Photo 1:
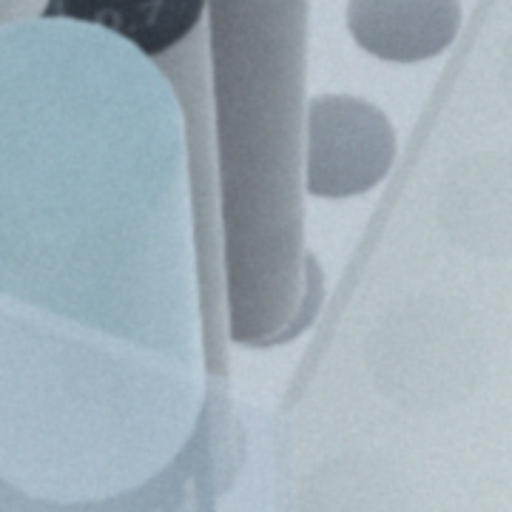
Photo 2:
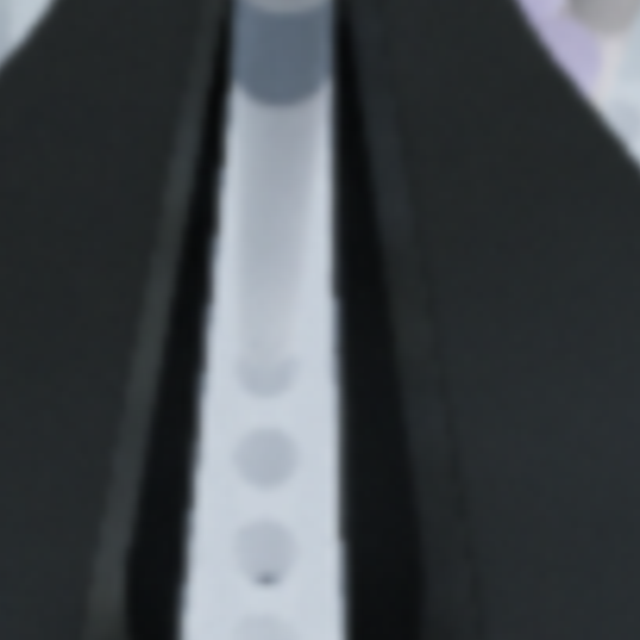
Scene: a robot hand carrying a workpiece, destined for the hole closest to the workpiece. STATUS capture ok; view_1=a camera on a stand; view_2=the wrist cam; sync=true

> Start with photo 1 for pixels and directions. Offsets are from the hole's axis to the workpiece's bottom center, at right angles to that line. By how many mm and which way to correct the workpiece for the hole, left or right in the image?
1 mm right

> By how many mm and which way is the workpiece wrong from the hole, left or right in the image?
1 mm left

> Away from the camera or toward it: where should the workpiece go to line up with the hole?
Away from it

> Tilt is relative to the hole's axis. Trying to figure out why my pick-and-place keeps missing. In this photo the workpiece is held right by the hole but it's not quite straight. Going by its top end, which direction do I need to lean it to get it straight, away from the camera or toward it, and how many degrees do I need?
Toward the camera, 6°
